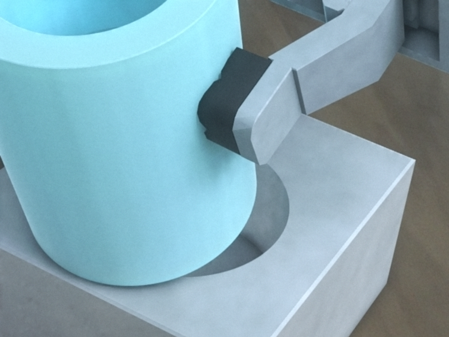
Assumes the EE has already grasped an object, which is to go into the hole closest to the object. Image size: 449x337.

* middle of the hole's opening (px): [179, 198]
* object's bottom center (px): [142, 189]
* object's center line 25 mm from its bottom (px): [127, 130]
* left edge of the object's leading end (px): [27, 197]
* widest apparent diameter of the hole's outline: 223 px
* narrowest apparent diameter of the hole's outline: 145 px
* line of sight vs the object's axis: 39.2 degrees
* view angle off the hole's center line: 49.5 degrees
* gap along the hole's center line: 9 mm
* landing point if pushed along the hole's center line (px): [142, 212]
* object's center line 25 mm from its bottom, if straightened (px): [143, 116]
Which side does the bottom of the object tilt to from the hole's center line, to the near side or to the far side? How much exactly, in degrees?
far side, 11.9 degrees
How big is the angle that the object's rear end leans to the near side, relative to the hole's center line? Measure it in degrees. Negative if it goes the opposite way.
+11.9
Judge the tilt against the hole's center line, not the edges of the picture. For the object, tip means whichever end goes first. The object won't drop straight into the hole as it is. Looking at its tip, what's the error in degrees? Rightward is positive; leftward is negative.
+9.0°
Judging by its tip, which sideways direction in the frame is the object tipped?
Right
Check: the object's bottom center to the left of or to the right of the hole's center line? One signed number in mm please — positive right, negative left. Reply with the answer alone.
-10
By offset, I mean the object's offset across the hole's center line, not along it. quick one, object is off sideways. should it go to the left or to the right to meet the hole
to the right
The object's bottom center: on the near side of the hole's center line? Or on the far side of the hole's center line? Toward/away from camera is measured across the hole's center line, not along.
near side
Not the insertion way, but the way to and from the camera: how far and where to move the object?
7 mm farther from the camera
